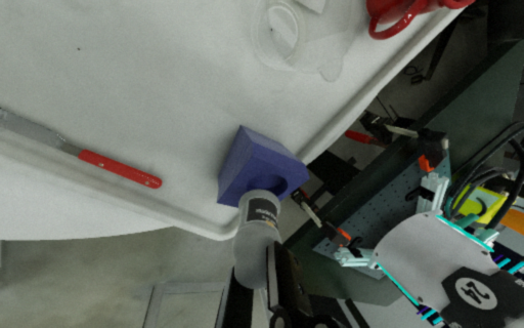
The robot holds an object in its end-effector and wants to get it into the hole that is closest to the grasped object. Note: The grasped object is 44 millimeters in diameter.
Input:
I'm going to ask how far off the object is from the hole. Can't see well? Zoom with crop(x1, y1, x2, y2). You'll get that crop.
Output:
crop(180, 140, 360, 320)
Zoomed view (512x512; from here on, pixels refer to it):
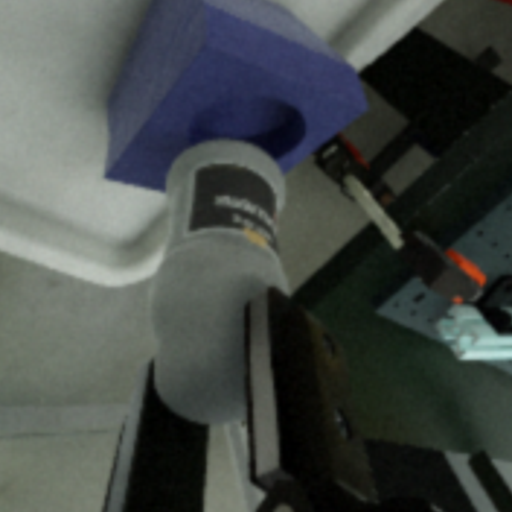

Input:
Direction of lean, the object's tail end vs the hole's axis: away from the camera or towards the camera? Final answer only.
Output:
Towards

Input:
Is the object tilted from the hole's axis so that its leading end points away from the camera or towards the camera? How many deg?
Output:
Away, 23°

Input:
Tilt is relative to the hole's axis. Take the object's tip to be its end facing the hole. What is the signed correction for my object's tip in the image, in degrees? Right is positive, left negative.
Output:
-3°

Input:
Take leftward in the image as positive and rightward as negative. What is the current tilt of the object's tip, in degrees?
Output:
-3°

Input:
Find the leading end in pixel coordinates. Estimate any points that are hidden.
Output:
[225, 188]

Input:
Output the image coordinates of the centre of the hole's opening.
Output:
[246, 134]

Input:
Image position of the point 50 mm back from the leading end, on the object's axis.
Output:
[218, 310]

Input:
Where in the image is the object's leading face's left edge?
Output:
[167, 190]

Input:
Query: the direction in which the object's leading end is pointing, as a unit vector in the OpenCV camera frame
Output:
[0.02, -0.41, 0.91]

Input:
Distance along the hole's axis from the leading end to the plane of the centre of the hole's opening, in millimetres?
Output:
24 mm

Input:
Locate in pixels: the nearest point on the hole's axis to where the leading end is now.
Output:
[251, 188]

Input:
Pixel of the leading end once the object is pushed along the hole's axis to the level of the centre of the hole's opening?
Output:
[223, 133]
